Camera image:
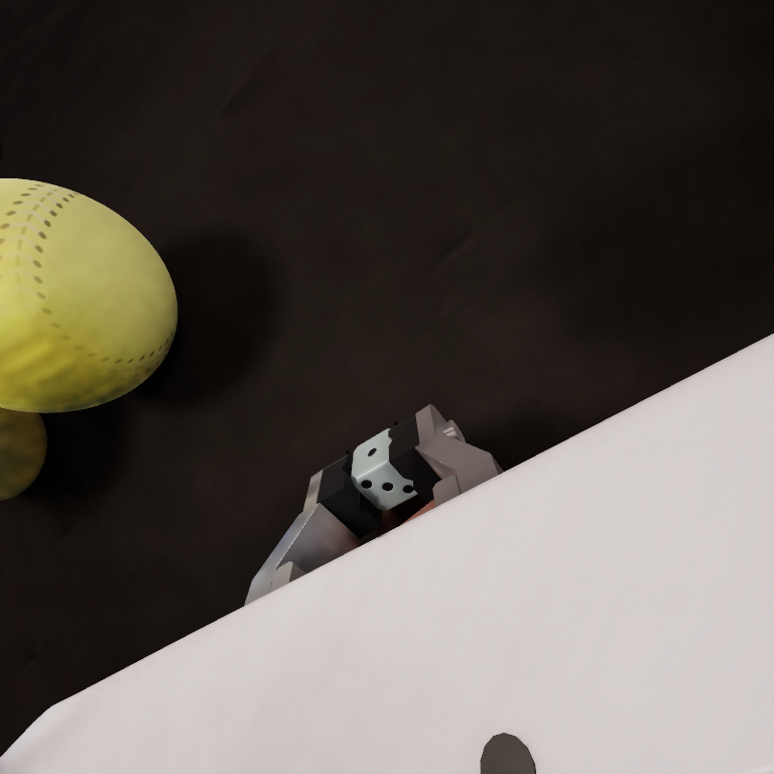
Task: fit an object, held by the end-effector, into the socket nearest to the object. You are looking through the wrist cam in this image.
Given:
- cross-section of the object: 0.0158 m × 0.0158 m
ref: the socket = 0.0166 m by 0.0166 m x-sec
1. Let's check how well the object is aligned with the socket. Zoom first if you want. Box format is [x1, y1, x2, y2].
[320, 420, 460, 560]
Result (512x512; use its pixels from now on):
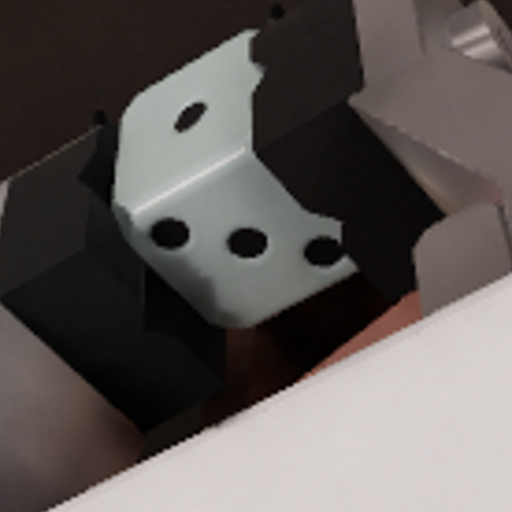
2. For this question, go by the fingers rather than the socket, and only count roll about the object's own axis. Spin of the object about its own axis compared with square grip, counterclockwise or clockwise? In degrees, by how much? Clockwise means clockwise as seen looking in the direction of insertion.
0.6 degrees clockwise
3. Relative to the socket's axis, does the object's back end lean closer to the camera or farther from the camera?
Closer
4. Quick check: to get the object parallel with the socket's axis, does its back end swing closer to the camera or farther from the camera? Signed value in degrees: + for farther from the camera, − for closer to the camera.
+17.2
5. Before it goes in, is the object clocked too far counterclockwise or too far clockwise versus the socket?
clockwise
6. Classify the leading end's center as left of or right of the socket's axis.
Right
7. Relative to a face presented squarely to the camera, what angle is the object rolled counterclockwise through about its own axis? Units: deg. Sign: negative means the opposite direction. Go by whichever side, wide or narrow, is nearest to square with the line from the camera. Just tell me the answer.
-26.3
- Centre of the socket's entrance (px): x=326, y=307
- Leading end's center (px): x=302, y=236
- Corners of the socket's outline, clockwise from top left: x=256, y=318, x=397, y=206, x=408, y=295, x=246, y=420
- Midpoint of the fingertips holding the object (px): x=237, y=124
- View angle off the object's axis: 54.8 degrees
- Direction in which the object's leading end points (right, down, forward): [0.58, 0.71, 0.39]
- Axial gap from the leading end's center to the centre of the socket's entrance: 6 mm
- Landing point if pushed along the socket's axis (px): x=348, y=285
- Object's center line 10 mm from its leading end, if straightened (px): x=222, y=150
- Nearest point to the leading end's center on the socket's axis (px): x=280, y=258
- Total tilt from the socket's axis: 17.2 degrees
